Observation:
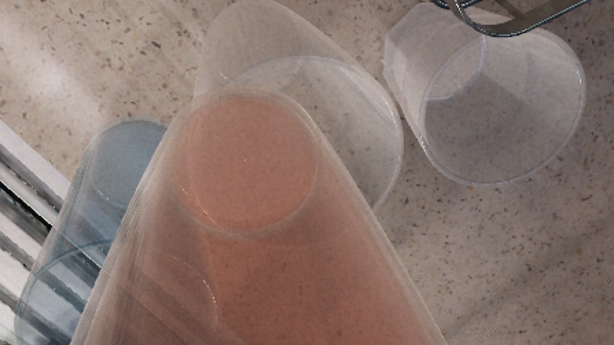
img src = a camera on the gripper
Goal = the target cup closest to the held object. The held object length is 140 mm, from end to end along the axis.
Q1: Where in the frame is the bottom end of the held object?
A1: (242, 157)
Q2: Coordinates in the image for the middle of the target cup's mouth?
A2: (298, 159)
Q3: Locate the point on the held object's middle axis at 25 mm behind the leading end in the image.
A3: (244, 192)
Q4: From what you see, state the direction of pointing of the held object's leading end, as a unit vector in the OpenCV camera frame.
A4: [-0.07, -0.38, 0.92]
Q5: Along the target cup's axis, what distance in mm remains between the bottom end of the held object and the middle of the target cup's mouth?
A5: 4.6 mm
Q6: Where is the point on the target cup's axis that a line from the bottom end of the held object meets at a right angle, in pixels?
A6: (300, 165)
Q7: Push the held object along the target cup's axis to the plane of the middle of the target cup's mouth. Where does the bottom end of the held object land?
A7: (241, 151)
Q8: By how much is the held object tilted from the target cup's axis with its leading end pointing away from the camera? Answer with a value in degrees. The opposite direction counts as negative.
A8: 1
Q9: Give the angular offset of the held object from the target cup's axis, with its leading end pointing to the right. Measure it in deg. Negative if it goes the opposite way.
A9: 4
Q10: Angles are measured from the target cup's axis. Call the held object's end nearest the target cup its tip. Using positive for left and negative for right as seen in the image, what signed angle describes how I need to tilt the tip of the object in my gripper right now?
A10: 4°
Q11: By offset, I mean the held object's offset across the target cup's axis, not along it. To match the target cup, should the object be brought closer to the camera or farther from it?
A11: Farther
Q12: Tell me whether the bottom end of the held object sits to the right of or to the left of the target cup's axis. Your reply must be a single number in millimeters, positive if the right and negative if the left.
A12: -19.6
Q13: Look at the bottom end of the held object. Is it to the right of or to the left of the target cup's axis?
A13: Left
